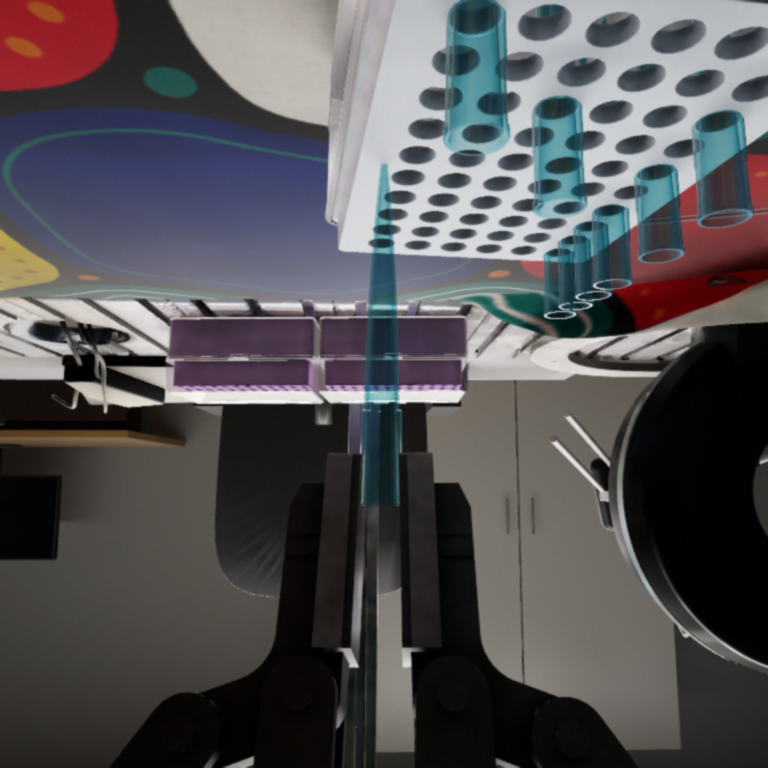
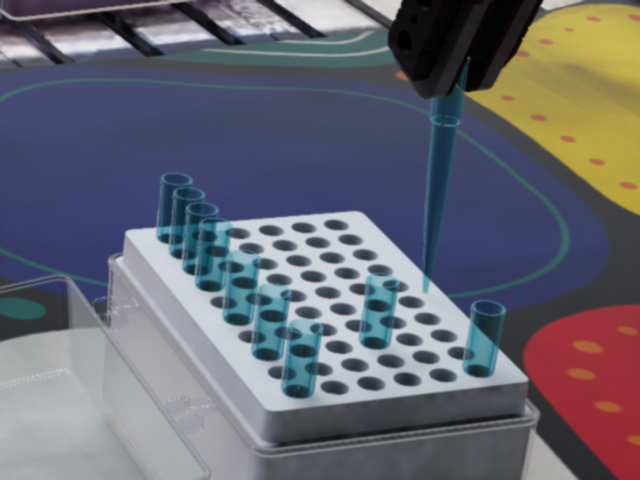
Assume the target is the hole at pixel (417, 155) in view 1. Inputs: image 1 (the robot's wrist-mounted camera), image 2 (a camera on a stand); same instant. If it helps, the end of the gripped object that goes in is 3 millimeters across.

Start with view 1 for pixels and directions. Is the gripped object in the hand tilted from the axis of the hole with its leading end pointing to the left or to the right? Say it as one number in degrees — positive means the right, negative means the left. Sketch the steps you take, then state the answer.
Leading end at [384, 164]
50 mm back along its center line: [381, 400]
If it were straight, that would be at [384, 399]
The difference has a component of 2.9 px to the left
At about 4.93 px/mm, that's 2.9 / 4.93 = 0.6 mm
Its tail end leans asin(0.6 / 50) = 1° that way, so its leading end points to the right
So: 1

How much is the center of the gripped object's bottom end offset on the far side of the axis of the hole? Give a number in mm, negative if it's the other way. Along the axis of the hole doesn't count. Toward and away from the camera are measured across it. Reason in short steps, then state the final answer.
View 1: leading end at [384, 164], hole at [417, 155]
View 2: leading end at [424, 292], hole at [411, 302]
Let g be the gap along the axis, d the offset away from view 1's camera, and s the offset to the right in view 1
s ≈ -6.9 mm
In view 1 it looks 1.6 mm out along the axis: 0.89 g + 0.45 d + 0.01 s = 1.6
In view 2 it looks 3.4 mm across the axis (right is positive): -0.62 d - 0.78 s = 3.4
Solving: g = 0.3 mm, d = 3.2 mm
So: 3.2

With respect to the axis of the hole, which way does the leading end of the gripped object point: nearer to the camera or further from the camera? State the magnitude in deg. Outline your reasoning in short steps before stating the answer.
If it were straight, the gripped object would be seen about 64° from end-on
It's seen about 66° from end-on
Its tail end leans 66 - 64 = 2° further from the camera, so its leading end points nearer to the camera
So: 2° nearer

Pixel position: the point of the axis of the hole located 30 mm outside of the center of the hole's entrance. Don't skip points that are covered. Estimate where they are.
[418, 296]

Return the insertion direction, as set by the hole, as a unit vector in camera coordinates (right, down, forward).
[0.00, -0.99, 0.14]

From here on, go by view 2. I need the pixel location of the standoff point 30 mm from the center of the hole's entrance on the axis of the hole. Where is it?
[424, 205]

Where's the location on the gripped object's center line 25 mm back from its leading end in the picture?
[434, 211]

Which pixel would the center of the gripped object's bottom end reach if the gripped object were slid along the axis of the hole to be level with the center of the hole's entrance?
[424, 293]

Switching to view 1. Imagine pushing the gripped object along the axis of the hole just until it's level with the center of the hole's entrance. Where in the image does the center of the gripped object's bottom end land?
[384, 163]
